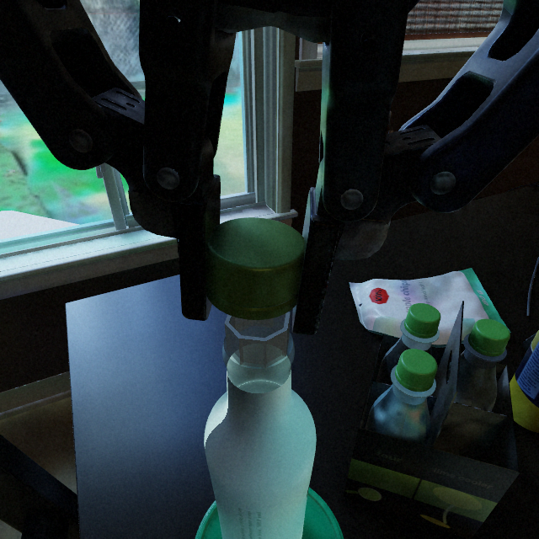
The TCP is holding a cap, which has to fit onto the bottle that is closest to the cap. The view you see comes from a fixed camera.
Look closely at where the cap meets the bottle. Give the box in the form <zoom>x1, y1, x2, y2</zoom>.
<zoom>160, 200, 400, 440</zoom>
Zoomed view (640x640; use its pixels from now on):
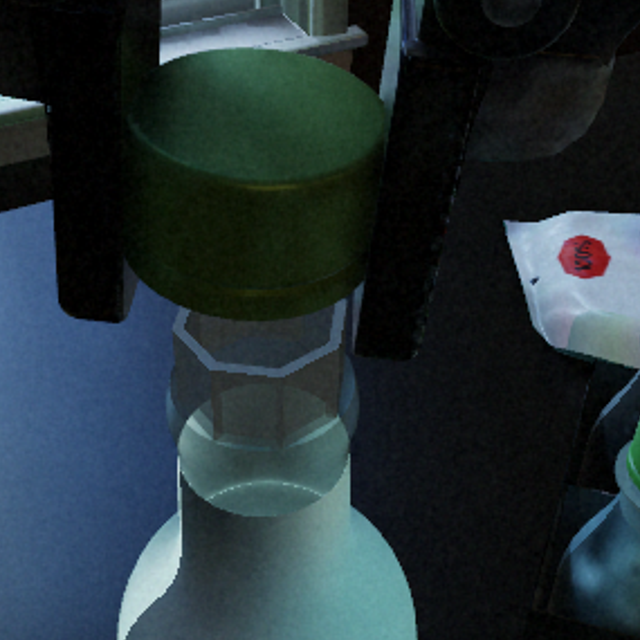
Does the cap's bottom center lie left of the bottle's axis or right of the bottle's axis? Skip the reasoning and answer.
left
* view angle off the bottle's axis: 48°
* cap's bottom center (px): (249, 235)
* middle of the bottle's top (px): (261, 314)
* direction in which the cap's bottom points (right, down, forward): [-0.08, 0.81, 0.57]
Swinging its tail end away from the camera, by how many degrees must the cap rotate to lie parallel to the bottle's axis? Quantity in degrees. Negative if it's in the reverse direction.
+1
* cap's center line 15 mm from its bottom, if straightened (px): (245, 114)
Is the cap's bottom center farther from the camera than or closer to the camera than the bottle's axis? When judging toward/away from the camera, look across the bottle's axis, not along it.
closer
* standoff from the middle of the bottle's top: 19 mm
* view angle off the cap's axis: 52°
